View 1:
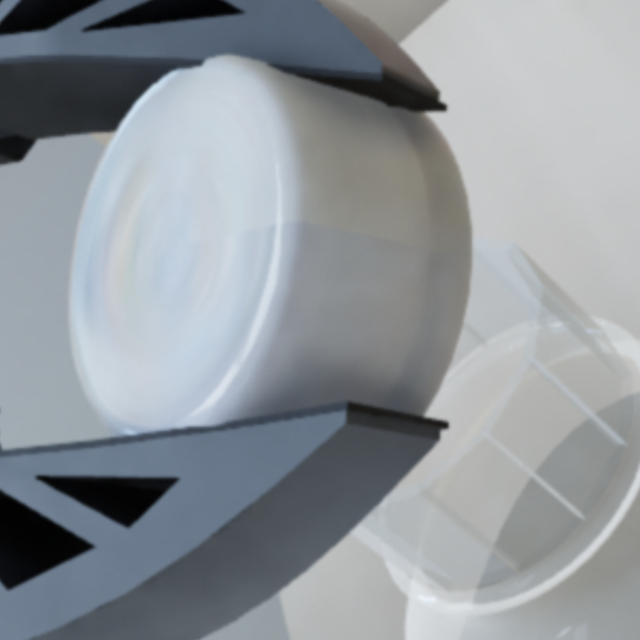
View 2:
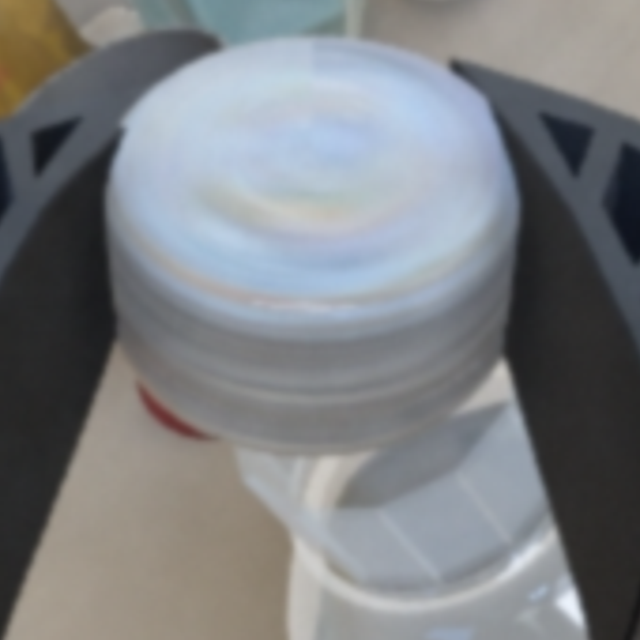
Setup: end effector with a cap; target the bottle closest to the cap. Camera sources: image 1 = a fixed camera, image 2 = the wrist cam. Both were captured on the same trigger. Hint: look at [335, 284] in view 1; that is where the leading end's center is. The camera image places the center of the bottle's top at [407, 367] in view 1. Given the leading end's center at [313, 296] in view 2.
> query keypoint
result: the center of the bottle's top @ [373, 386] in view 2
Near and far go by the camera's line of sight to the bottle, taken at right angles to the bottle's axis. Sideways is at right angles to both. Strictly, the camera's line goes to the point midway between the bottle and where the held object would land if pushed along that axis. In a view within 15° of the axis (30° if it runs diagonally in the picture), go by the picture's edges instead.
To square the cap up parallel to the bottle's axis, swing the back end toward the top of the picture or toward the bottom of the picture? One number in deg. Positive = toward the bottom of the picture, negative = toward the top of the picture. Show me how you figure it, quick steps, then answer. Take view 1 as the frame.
Leading end at [335, 284]
20 mm back along its center line: [174, 249]
If it were straight, that would be at [201, 167]
The difference has a component of 79.8 px toward the bottom of the picture
At about 10.5 px/mm, that's 79.8 / 10.5 = 7.6 mm
Its back end leans asin(7.6 / 20) = 22° that way, so its leading end points toward the top of the picture
Answer: -22
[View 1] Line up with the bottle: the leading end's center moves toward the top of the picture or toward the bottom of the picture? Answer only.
Down
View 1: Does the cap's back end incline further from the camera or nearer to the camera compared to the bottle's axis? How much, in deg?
12 degrees nearer
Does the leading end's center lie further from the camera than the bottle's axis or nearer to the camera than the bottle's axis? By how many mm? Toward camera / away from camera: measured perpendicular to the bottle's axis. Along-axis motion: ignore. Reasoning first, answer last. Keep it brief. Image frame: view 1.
View 1: leading end at [335, 284], bottle at [407, 367]
View 2: leading end at [313, 296], bottle at [373, 386]
Let g be the gap along the axis, d the offset away from view 1's camera, and s the offset downward in view 1
s ≈ -1.5 mm
In view 1 it looks 11.1 mm out along the axis: 0.82 g + 0.57 d = 11.1
In view 2 it looks 11.3 mm out along the axis: 0.68 g - 0.41 d - 0.61 s = 11.3
Solving: g = 14.5 mm, d = -1.3 mm
Answer: 1.3 mm nearer
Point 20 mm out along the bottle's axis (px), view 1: [285, 260]
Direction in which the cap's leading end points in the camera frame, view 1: [0.76, 0.20, 0.62]
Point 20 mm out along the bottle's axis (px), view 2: [294, 276]
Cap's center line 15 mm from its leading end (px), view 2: [313, 195]
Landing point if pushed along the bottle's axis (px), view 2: [368, 373]
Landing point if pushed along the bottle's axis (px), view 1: [422, 361]
